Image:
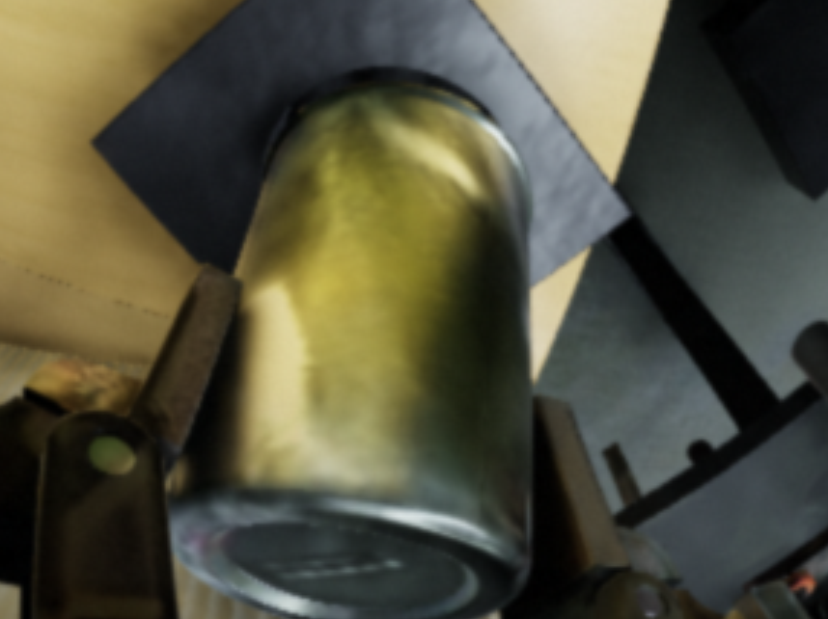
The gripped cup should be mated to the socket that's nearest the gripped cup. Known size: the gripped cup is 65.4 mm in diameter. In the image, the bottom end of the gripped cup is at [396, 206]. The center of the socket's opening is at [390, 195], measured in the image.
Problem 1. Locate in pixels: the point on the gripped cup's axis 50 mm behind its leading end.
[373, 363]

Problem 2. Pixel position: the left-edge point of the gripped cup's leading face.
[262, 198]

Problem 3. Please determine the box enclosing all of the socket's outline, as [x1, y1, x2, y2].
[260, 66, 519, 305]

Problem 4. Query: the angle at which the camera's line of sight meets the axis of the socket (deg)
23 degrees

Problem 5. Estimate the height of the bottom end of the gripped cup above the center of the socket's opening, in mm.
8 mm

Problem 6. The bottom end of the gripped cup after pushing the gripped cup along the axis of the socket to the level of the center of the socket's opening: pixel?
[396, 194]

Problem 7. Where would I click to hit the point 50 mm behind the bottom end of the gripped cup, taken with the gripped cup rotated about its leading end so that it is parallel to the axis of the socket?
[396, 326]

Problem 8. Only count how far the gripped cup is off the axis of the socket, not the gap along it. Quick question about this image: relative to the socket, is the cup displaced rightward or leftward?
It's displaced rightward.

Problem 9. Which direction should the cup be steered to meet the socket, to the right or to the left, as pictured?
It should be steered to the left.

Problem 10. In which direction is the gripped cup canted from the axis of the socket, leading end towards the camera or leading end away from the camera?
towards

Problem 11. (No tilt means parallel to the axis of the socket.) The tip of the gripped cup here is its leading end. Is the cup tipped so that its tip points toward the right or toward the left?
Its tip points toward the right.

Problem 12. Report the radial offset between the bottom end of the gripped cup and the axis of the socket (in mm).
2 mm
